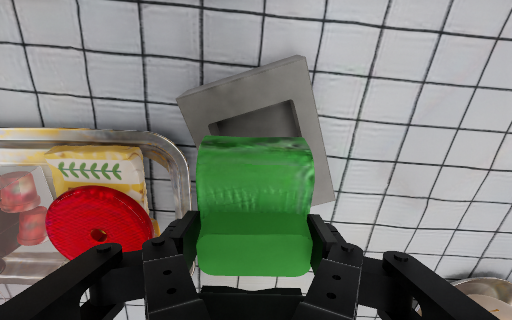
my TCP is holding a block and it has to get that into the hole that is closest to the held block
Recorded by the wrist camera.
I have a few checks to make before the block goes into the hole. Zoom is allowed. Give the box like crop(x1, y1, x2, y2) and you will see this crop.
crop(120, 50, 360, 290)
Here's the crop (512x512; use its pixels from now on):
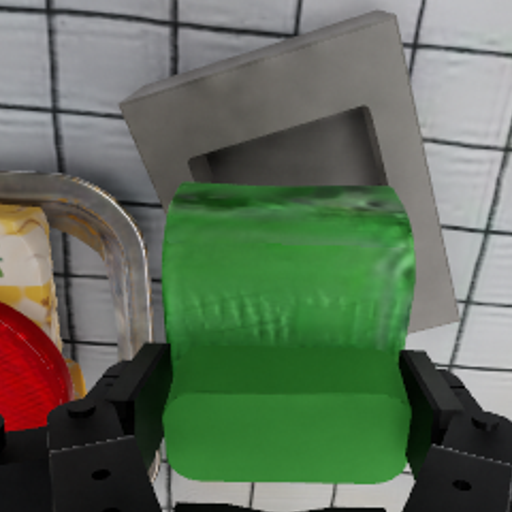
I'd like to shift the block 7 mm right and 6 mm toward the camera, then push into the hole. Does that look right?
Not yet. Twist the block 18 degrees counterclockwise, as seen from its tail end. Then make that move, and guide it straight in.
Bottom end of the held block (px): [284, 277]
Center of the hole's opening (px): [302, 216]
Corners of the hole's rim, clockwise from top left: [184, 159], [369, 103], [409, 267], [245, 311]
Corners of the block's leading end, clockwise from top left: [178, 180], [394, 185], [376, 360], [189, 357]
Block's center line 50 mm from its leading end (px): [282, 375]
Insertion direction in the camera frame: [-0.01, -0.41, 0.91]
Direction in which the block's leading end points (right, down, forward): [0.00, -0.40, 0.92]
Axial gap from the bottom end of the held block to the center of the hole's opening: 35 mm
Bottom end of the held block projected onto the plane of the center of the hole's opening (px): [284, 232]
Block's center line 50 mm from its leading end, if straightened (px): [284, 378]
